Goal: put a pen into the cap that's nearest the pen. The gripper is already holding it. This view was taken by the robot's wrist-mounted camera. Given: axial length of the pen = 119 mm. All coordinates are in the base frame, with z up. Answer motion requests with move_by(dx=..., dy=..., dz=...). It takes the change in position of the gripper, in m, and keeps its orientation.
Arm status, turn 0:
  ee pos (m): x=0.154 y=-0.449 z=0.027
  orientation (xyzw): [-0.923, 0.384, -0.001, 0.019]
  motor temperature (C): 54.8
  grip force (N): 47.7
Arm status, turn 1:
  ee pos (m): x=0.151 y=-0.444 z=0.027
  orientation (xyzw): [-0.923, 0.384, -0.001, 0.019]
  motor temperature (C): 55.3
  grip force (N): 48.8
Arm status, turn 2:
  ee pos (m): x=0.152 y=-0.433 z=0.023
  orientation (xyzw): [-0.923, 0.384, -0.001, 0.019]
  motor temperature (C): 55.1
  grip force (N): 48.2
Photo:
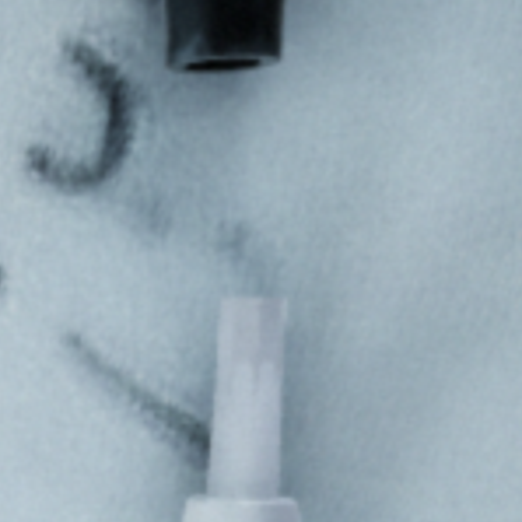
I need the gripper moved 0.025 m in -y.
move_by(dx=0.000, dy=-0.025, dz=0.000)
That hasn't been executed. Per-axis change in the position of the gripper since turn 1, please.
x=0.001 y=0.011 z=-0.004
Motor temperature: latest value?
55.1 C
